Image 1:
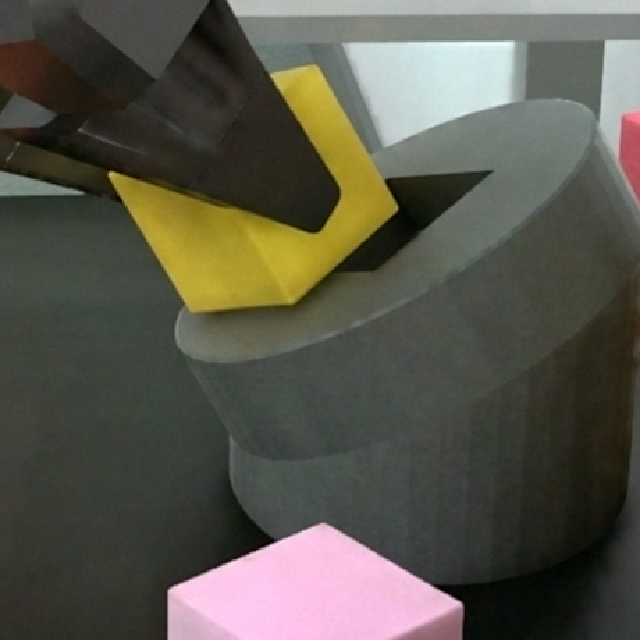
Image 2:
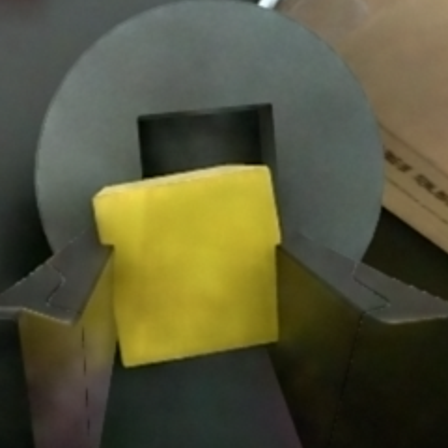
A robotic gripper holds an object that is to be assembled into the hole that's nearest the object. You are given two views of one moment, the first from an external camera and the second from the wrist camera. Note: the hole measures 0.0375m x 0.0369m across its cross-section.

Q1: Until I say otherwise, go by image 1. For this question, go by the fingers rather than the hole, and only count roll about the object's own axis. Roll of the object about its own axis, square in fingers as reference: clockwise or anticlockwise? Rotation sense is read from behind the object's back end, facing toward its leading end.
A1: anticlockwise

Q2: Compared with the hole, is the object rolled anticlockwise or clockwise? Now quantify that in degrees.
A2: 5° anticlockwise

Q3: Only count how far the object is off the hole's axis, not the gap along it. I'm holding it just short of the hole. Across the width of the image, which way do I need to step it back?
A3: To the right.

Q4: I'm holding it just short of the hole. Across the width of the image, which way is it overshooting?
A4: To the left.
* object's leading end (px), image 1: (295, 263)
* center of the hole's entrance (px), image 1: (381, 222)
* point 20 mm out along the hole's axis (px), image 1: (335, 140)
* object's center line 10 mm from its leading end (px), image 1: (271, 223)
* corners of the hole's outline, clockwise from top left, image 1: (268, 274), (386, 177), (496, 169), (374, 272)
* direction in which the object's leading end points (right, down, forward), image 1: [0.49, 0.83, 0.27]
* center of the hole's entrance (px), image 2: (210, 175)
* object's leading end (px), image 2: (177, 238)
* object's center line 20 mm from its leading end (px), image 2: (185, 253)
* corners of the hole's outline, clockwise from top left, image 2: (136, 115), (272, 102), (283, 235), (148, 248)
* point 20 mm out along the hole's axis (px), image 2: (225, 177)
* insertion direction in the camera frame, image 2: [0.00, -0.04, 1.00]
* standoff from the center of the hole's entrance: 1.0 mm
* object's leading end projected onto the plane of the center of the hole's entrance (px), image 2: (176, 237)
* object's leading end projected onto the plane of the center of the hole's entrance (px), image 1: (297, 267)
